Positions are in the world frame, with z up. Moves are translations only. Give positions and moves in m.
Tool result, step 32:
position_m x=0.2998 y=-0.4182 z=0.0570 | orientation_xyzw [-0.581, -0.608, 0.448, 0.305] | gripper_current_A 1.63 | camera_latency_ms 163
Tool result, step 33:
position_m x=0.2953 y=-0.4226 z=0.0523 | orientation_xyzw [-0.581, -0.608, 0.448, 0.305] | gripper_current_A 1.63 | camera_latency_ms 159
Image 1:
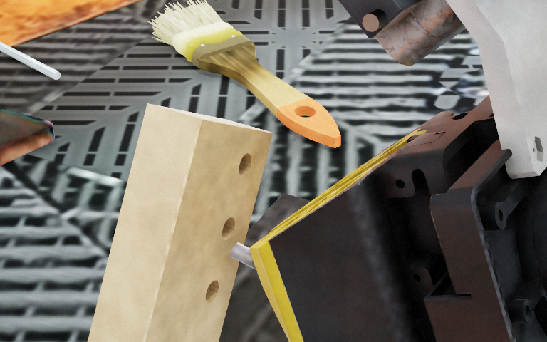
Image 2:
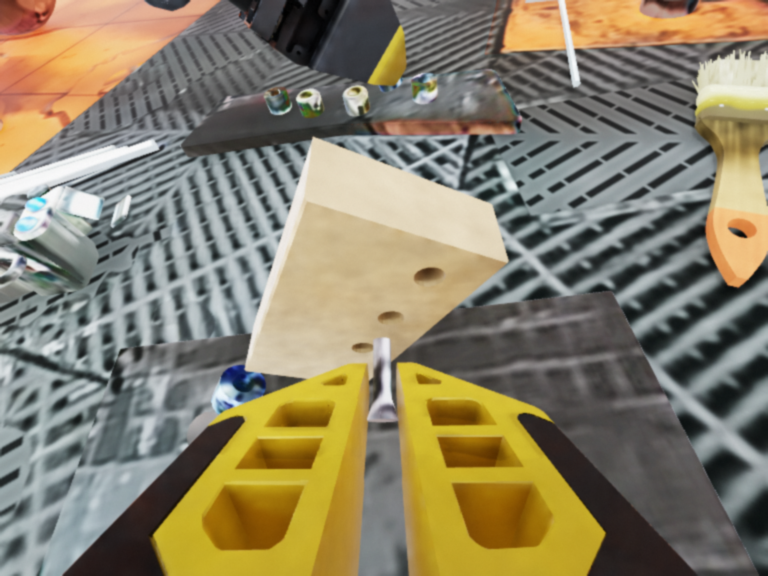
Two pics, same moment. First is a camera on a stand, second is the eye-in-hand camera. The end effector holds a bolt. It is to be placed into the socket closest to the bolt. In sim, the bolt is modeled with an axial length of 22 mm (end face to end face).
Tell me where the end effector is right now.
x=0.2953 y=-0.4226 z=0.0523

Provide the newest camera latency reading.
159 ms
